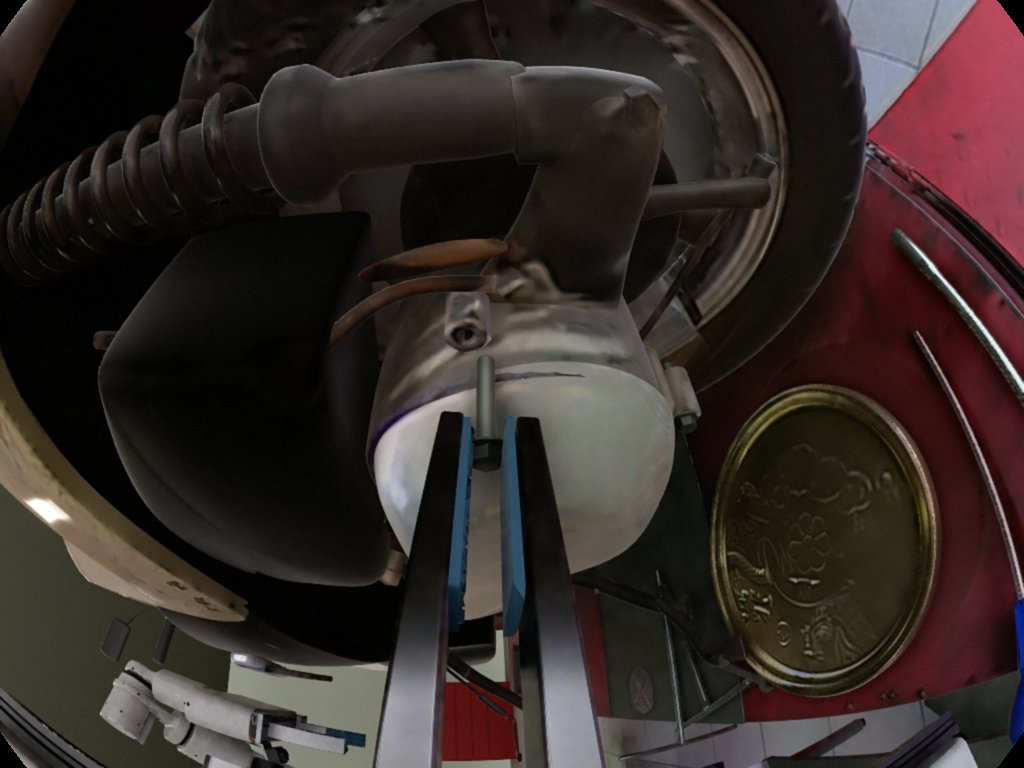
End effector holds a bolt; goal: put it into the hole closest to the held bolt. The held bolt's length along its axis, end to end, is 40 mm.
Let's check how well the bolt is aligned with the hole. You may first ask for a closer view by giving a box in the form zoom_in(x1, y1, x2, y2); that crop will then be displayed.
zoom_in(440, 310, 580, 450)
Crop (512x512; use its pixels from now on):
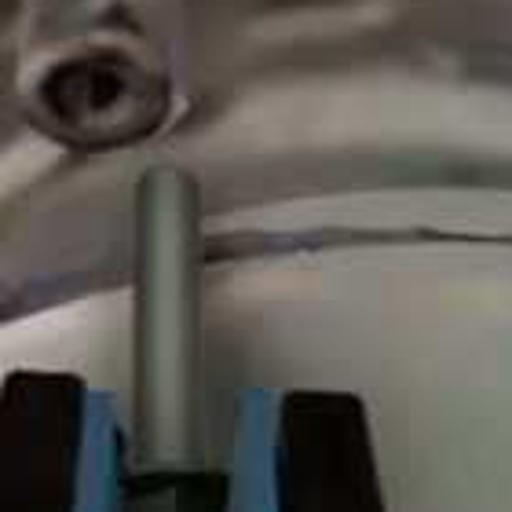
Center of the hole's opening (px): (94, 99)
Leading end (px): (167, 183)
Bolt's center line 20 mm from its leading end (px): (168, 359)
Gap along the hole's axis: 6.9 mm
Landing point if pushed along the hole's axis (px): (166, 130)
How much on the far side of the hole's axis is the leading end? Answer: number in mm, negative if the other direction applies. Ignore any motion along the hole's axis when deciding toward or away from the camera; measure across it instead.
+4.0
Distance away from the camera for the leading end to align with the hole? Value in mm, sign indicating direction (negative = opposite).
-4.0
